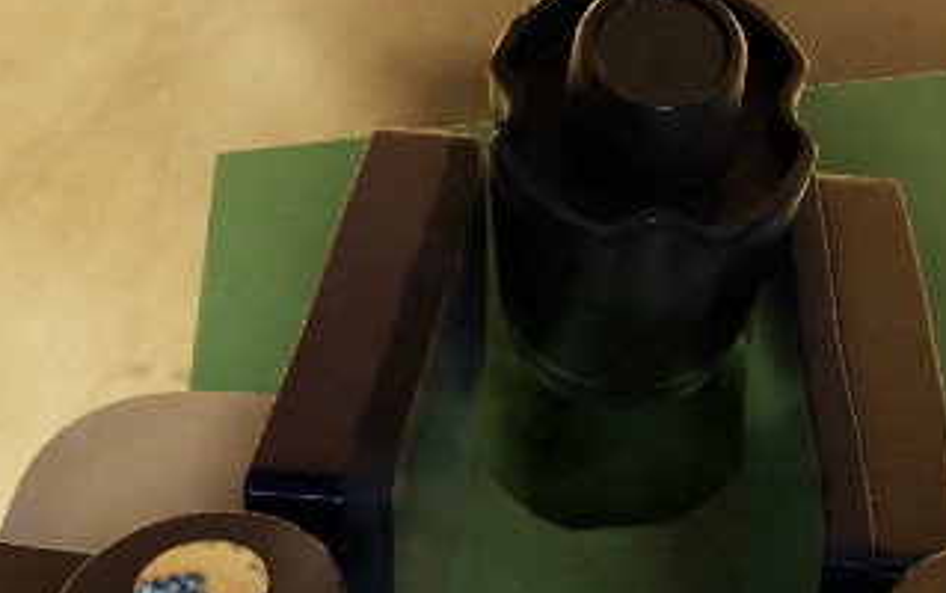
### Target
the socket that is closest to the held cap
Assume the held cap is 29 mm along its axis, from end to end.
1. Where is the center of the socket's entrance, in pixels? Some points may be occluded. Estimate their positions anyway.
(616, 399)

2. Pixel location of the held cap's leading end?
(618, 306)

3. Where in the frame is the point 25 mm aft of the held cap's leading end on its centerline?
(654, 82)

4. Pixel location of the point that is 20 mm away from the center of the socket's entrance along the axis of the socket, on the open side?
(569, 257)

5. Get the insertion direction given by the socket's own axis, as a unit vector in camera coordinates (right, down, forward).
[0.19, 0.53, 0.82]

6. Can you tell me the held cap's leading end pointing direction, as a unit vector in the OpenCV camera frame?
[-0.03, 0.52, 0.85]

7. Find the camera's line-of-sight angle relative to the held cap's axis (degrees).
29°

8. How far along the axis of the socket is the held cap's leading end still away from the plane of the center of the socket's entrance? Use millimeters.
14 mm

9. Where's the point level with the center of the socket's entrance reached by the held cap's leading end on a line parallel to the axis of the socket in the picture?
(645, 399)

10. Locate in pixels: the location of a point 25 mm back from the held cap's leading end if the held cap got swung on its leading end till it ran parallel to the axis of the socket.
(550, 78)

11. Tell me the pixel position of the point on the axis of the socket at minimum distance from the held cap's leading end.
(585, 306)

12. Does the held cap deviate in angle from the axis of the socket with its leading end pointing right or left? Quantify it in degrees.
left, 12°

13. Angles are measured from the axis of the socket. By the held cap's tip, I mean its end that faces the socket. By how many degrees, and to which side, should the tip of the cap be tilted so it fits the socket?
12° to the right

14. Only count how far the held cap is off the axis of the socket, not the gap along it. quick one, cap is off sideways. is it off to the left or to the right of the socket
to the right

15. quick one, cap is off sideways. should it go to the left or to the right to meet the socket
to the left

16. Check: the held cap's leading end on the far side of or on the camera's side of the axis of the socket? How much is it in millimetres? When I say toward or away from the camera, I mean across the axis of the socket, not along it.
camera's side, 1 mm

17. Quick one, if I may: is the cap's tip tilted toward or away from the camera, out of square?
Away

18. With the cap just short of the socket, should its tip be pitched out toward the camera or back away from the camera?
Out toward the camera
